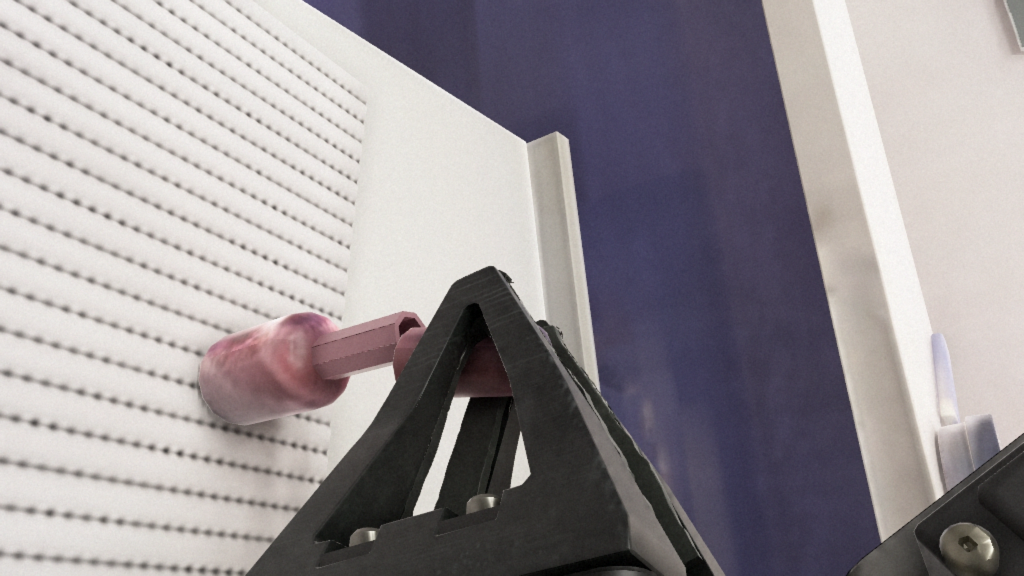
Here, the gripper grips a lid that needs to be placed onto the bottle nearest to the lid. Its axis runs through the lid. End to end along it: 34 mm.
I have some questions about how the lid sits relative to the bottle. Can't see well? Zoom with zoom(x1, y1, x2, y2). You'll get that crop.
zoom(310, 310, 520, 520)
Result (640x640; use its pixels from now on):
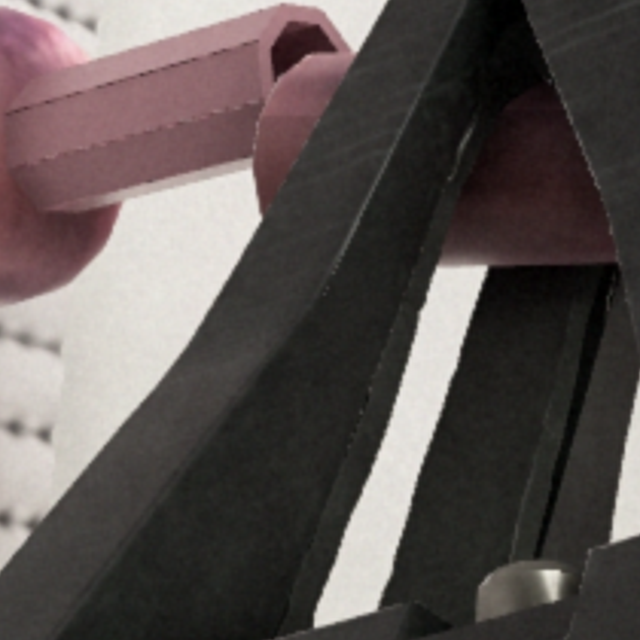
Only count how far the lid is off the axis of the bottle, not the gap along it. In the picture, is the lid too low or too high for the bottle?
It's too low in the picture.
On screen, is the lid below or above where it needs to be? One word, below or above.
below
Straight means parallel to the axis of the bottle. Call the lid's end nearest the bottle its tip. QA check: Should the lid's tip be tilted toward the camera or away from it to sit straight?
The tip should be tilted 2° toward the camera.
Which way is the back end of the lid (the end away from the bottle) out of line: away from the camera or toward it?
Toward it
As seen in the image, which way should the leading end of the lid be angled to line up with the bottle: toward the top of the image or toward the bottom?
bottom
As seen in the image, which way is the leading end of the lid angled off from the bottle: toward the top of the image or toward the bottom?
top
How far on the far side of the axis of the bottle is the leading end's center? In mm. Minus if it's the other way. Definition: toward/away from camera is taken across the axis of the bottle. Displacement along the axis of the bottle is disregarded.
-9
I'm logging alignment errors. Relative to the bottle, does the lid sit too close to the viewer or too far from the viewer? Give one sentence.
It sits too close to the viewer.
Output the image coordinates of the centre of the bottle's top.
(309, 75)
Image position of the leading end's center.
(317, 161)
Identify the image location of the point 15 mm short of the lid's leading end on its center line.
(476, 157)
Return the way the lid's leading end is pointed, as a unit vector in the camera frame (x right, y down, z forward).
[-0.84, 0.07, 0.54]
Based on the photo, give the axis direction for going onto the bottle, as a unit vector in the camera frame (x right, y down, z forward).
[-0.82, 0.24, 0.52]
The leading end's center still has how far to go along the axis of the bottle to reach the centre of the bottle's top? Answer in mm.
6 mm
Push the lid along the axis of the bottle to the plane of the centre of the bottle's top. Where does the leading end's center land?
(260, 175)
